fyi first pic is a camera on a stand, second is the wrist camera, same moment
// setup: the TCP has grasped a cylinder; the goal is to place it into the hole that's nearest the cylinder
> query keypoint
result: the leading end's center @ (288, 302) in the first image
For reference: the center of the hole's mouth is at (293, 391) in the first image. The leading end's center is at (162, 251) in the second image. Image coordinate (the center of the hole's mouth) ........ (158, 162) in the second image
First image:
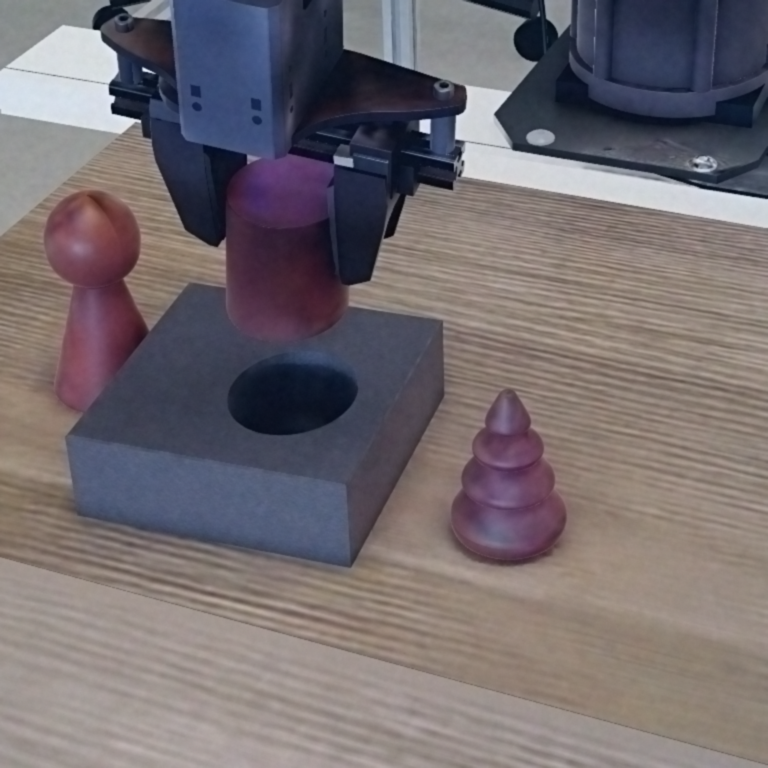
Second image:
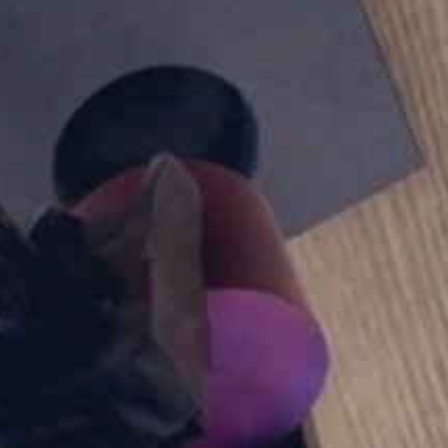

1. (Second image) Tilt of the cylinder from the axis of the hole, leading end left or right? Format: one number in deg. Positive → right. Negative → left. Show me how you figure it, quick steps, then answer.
Leading end at (162, 251)
10 mm back along its center line: (169, 280)
If it were straight, that would be at (168, 276)
The difference has a component of 0.1 px right
At about 5.78 px/mm, that's 0.1 / 5.78 = 0.0 mm
Its back end leans asin(0.0 / 10) = 0° that way
=> 0

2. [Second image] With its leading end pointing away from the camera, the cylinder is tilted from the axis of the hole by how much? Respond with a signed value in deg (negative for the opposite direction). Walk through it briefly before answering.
If it were straight, the cylinder would be seen about 26° from end-on
It's seen about 32° from end-on
Its back end leans 32 - 26 = 6° farther from the camera, so its leading end points closer to the camera
=> -6

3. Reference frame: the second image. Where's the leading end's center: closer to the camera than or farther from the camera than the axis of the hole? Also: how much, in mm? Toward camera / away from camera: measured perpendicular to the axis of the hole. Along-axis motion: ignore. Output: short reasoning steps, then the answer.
The second image: leading end at (162, 251), hole at (158, 162)
The first image: leading end at (288, 302), hole at (293, 391)
Let g be the gap along the axis, d the offset away from the second image's camera, and s the offset to the right in the second image
s ≈ -3.6 mm
In the second image it looks 15.5 mm out along the axis: 0.35 g + 0.94 d + 0.03 s = 15.5
In the first image it looks 26.5 mm out along the axis: 0.83 g - 0.35 d + 0.44 s = 26.5
Solving: g = 35.3 mm, d = 3.5 mm
=> Farther, 3.5 mm
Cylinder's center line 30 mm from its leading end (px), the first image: (289, 216)
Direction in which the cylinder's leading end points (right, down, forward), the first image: [-0.05, 0.79, 0.60]
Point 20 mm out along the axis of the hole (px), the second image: (167, 197)
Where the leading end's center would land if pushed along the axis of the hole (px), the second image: (145, 181)
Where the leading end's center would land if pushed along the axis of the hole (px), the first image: (295, 400)
